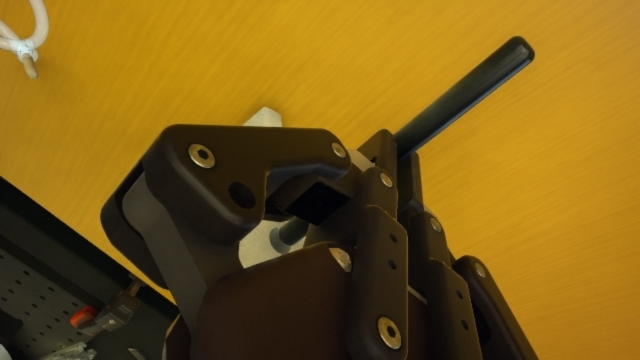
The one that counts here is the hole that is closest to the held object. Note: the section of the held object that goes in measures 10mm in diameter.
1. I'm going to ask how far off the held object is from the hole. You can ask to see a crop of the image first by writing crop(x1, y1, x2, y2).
crop(220, 190, 320, 290)
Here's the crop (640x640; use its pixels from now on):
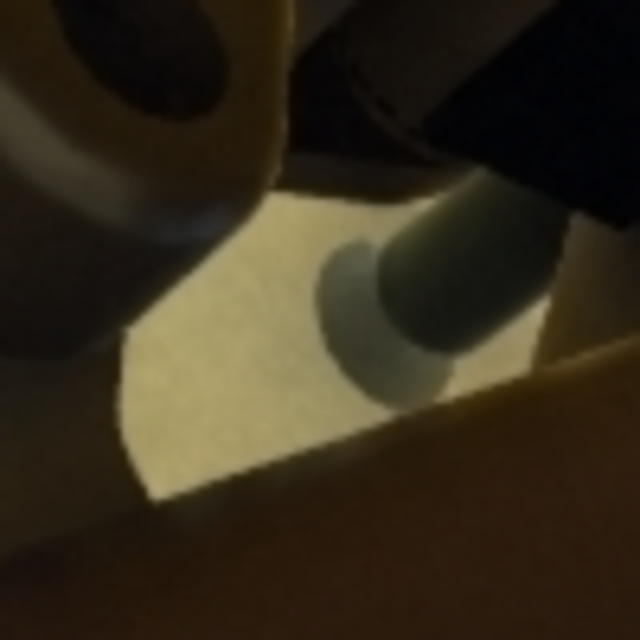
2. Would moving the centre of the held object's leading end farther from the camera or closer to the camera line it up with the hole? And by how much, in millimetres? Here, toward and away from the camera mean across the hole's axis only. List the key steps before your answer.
Leading end at [412, 310], hole at [386, 323]
Gap along the axis ≈ 5.5 mm
Pushed straight in, it lands at [362, 338]
Its miss has a component of 28.2 px closer to the camera
Scale that way ≈ 9.7 px/mm
Offset = 28.2 / 9.7 = 2.9 mm
Final answer: 2.9 mm farther
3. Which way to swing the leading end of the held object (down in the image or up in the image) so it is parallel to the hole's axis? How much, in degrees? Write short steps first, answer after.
Leading end at [412, 310]
10 mm back along its center line: [502, 239]
If it were straight, that would be at [507, 257]
The difference has a component of 18.2 px up in the image
At about 14.7 px/mm, that's 18.2 / 14.7 = 1.2 mm
Its tail end leans asin(1.2 / 10) = 7° that way, so its leading end points down in the image
Final answer: 7° up
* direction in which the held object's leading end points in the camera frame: [-0.65, 0.55, 0.51]
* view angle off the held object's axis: 51°
